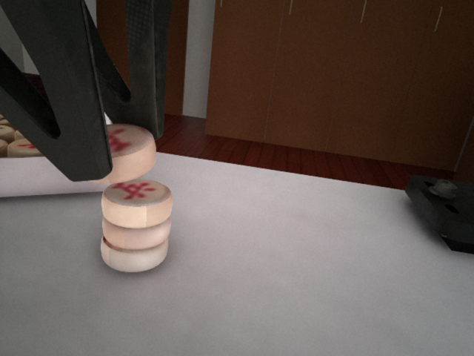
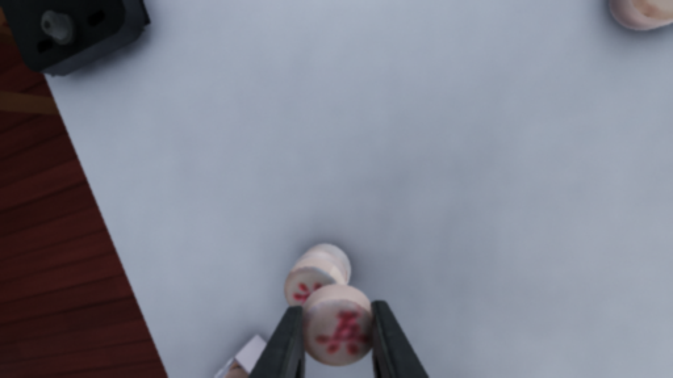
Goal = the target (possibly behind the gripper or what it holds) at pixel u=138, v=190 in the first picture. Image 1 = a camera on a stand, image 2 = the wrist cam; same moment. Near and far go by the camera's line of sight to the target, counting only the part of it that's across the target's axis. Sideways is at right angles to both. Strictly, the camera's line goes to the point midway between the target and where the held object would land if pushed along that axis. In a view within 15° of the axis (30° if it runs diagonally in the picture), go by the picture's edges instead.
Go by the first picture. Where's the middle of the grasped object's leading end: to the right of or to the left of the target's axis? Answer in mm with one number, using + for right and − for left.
-7
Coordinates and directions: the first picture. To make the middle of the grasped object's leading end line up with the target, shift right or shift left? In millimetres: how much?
right, 7 mm
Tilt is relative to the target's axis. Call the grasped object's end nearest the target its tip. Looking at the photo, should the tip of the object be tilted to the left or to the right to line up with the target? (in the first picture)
To the left.
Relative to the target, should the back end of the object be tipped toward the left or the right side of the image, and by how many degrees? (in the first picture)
Toward the right side, 7 degrees
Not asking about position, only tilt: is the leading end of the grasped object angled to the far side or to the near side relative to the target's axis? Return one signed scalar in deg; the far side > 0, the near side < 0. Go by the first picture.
8
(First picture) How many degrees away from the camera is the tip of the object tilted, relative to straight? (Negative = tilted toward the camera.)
8°
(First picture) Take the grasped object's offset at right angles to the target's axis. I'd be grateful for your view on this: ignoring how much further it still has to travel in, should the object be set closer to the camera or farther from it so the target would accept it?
farther
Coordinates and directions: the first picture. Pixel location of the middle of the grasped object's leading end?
(116, 165)
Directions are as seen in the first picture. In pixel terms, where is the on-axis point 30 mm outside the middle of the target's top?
(139, 114)
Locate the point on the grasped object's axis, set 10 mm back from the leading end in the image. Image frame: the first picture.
(112, 138)
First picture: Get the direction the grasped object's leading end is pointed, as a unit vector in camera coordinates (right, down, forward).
[-0.02, 0.85, 0.53]
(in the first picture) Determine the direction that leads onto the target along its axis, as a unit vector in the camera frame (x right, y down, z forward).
[-0.11, 0.92, 0.37]
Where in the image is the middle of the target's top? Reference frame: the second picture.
(311, 294)
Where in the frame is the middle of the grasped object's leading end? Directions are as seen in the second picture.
(337, 315)
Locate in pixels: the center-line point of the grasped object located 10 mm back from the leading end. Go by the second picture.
(337, 334)
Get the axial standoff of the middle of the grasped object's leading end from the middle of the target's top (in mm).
15 mm
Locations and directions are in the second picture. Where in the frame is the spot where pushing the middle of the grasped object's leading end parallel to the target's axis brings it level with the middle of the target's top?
(344, 292)
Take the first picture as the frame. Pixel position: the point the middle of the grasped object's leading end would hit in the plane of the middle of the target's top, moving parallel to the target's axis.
(117, 205)
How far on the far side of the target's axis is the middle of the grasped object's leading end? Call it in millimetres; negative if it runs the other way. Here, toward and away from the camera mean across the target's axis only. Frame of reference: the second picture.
-7
